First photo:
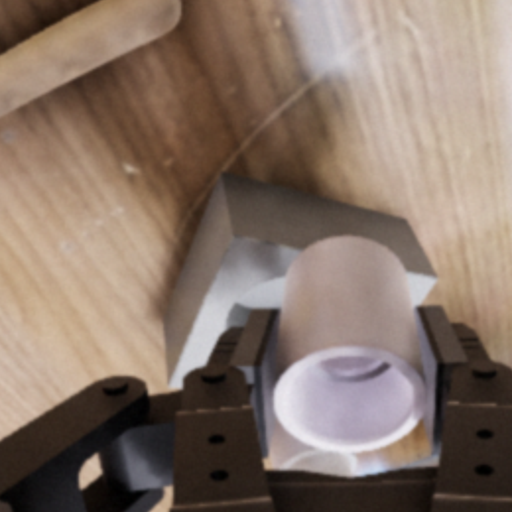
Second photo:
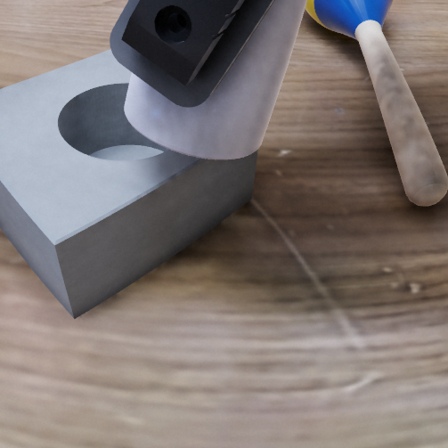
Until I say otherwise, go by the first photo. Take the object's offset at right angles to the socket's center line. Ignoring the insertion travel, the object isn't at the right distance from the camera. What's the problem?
It's too close to the camera.
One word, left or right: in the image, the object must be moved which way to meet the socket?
left
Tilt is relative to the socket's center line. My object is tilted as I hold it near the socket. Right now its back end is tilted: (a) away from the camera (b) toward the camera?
b
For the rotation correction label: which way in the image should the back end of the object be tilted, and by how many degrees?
Right, 11.7°
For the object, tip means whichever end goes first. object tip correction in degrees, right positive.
-11.7
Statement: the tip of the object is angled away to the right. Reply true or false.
true
